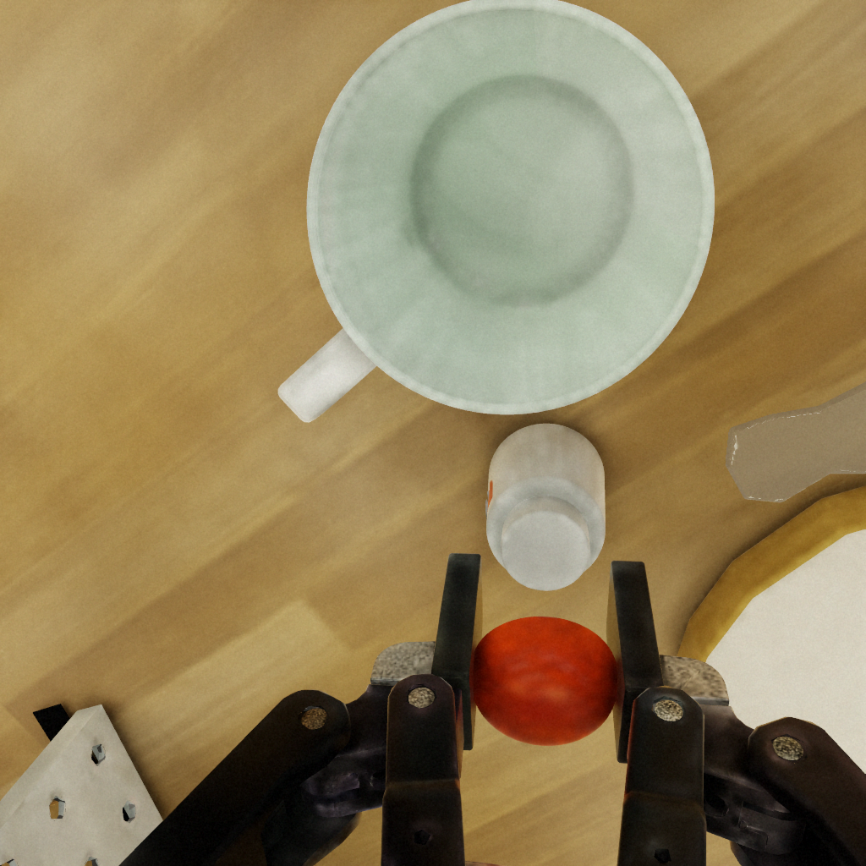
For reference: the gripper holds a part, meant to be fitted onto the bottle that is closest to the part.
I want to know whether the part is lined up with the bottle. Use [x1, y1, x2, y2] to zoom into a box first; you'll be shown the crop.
[380, 450, 720, 790]
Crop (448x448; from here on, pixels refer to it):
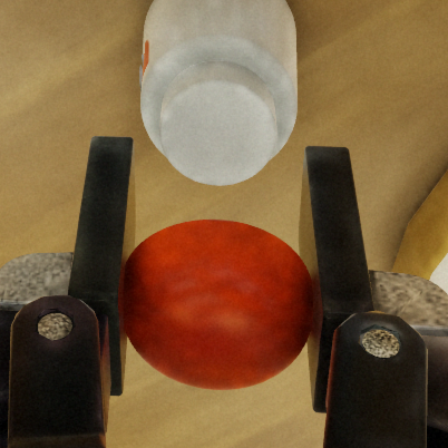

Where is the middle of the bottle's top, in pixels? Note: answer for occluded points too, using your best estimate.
(217, 135)

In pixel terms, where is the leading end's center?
(215, 287)

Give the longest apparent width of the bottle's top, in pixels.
119 px

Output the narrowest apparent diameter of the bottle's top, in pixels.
104 px

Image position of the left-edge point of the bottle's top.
(157, 133)

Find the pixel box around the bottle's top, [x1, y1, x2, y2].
[158, 81, 277, 187]

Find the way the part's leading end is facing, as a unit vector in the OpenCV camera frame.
[0.11, -0.52, 0.85]

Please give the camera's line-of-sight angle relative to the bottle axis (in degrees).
27°

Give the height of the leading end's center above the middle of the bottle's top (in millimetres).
39 mm

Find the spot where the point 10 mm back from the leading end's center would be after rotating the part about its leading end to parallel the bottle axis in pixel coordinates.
(215, 327)

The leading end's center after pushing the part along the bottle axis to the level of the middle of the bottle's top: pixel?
(217, 165)

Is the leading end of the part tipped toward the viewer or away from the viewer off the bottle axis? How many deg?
toward, 13°

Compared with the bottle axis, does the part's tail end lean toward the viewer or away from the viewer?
away

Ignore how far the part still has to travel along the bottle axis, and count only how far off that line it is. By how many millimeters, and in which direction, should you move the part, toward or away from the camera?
6 mm toward the camera

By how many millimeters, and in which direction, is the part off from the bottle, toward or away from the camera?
6 mm away from the camera
